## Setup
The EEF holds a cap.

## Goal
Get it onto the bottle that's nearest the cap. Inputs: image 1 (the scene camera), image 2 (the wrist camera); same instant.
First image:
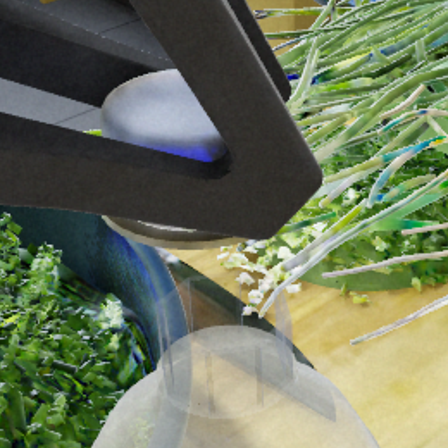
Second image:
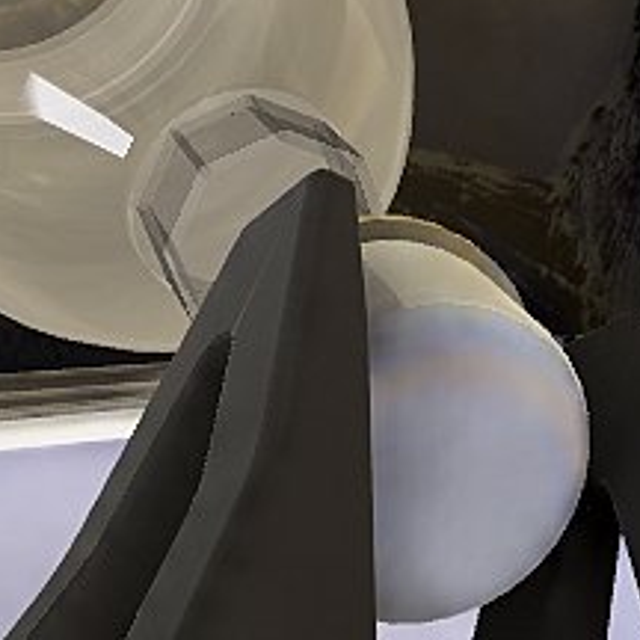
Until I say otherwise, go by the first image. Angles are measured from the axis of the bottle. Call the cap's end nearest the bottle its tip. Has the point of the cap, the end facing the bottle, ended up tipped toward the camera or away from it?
Toward the camera
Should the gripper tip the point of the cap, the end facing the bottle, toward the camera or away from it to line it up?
Away from it
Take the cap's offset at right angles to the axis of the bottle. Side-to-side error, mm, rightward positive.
-3.2 mm
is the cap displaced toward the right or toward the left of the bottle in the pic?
toward the left
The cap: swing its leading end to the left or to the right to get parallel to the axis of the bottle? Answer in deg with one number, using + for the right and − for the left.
1
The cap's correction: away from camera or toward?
Away from the camera.
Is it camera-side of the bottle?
Yes.
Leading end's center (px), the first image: (197, 199)
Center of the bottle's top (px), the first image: (223, 311)
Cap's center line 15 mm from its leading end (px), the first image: (193, 118)
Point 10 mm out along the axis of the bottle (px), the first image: (220, 267)
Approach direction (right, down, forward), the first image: [0.00, 0.81, 0.59]
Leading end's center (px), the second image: (366, 383)
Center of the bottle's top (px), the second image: (280, 243)
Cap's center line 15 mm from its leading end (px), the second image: (418, 452)
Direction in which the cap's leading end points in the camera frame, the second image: [-0.22, -0.21, 0.95]
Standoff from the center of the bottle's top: 26.5 mm
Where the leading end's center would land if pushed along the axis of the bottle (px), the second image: (285, 278)
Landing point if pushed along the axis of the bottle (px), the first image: (206, 321)
